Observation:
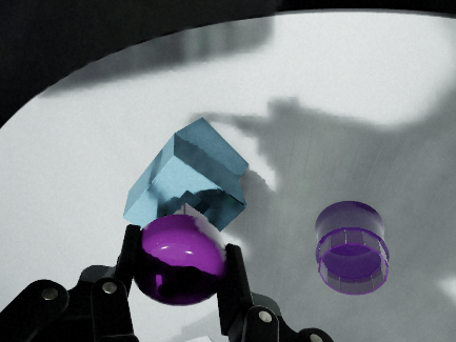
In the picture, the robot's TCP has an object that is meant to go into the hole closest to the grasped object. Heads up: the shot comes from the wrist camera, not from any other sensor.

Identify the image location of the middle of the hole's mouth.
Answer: (183, 214)

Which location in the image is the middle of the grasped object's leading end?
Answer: (179, 226)

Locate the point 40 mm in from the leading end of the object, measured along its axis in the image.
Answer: (179, 281)

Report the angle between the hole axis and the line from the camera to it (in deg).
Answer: 34.0 degrees

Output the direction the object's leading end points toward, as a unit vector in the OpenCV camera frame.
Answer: [0.02, -0.56, 0.83]

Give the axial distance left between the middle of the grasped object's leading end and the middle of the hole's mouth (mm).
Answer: 26.4 mm

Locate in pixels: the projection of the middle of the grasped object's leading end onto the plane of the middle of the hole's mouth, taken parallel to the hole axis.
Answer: (179, 200)

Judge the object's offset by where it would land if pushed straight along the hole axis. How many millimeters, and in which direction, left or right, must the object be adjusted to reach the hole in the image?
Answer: 2.4 mm, right

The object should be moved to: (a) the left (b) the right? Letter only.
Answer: b

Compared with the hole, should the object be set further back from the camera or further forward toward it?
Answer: Further back

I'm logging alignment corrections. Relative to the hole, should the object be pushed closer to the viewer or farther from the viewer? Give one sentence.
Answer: It should be pushed farther from the viewer.

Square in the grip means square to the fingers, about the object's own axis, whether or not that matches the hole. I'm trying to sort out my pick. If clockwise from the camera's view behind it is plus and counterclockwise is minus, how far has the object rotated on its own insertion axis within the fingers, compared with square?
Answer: 24.1°

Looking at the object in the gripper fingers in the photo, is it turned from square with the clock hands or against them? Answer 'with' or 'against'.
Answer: with
